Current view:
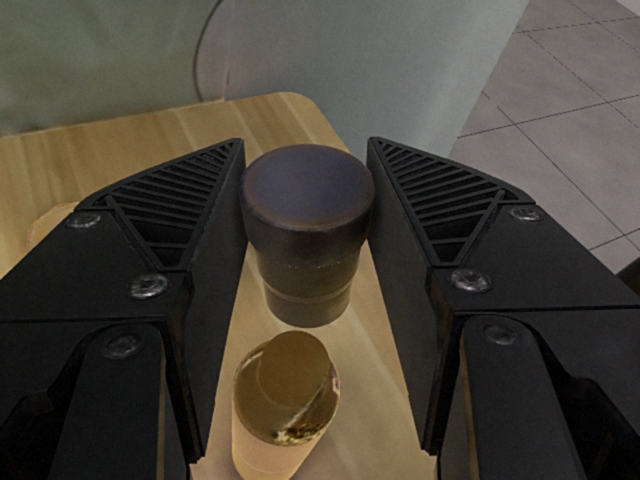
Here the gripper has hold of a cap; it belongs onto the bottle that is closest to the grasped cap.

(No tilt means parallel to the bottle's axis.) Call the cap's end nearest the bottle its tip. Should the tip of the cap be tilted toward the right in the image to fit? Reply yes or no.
no
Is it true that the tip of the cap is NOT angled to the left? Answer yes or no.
yes
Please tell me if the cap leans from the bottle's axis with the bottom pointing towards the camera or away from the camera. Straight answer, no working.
towards
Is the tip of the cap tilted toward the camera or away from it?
toward
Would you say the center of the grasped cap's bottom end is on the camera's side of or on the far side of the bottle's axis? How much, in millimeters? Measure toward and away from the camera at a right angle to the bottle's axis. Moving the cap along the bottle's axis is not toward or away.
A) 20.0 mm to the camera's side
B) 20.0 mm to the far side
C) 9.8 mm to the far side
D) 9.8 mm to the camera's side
C
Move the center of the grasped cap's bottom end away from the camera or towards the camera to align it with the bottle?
towards
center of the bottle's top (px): [295, 362]
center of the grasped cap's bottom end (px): [307, 292]
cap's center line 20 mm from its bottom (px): [306, 250]
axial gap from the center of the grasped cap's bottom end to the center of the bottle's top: 33.3 mm
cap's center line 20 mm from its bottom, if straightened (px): [317, 257]
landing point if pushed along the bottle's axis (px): [295, 335]
